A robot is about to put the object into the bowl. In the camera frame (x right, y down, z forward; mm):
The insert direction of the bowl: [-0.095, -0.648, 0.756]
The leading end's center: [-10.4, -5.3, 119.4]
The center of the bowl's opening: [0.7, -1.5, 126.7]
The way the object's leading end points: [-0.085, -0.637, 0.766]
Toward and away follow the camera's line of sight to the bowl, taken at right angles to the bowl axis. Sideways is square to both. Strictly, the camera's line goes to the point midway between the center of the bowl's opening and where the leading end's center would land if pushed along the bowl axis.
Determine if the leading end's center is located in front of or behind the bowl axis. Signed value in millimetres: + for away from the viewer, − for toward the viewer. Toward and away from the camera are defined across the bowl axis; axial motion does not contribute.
-8.2
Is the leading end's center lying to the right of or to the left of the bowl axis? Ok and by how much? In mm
10.9 mm left
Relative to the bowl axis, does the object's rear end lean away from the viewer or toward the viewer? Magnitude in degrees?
1° toward
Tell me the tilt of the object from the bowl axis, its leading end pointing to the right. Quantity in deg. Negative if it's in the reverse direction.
+1
